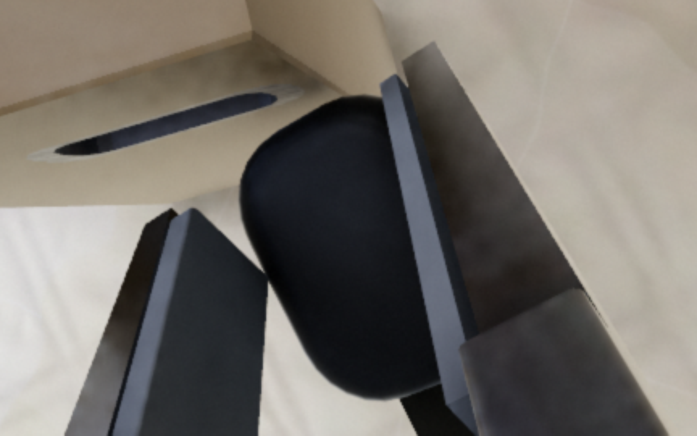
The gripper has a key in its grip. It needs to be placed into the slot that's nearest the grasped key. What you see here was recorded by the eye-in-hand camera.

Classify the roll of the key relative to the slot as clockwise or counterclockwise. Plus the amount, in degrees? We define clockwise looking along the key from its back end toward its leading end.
10° counterclockwise

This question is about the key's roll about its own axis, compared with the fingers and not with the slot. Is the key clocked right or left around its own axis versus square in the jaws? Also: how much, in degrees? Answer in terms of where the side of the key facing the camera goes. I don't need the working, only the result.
5° left

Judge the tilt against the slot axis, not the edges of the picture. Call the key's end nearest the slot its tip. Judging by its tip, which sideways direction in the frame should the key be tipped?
Right

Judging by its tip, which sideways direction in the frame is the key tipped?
Left

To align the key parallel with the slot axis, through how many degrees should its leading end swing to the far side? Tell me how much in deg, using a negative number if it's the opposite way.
0

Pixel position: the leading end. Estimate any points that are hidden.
(304, 116)

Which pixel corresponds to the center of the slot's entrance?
(166, 126)

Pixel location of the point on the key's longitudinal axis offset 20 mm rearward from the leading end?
(377, 263)

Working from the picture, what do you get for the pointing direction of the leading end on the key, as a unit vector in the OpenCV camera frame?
[-0.45, -0.89, 0.02]

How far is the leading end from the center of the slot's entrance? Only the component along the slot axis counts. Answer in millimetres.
2.8 mm

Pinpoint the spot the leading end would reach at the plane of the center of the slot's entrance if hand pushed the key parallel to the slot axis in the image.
(299, 95)

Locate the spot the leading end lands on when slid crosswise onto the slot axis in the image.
(171, 147)
